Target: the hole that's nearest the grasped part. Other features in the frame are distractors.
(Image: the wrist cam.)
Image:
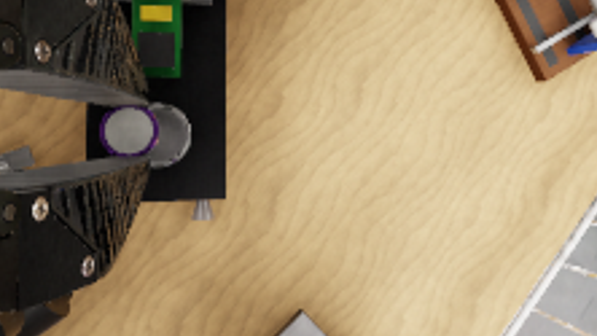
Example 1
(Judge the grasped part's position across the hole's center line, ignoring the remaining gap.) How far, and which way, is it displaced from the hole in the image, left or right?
8 mm left
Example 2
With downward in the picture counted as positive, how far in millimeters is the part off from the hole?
-1 mm
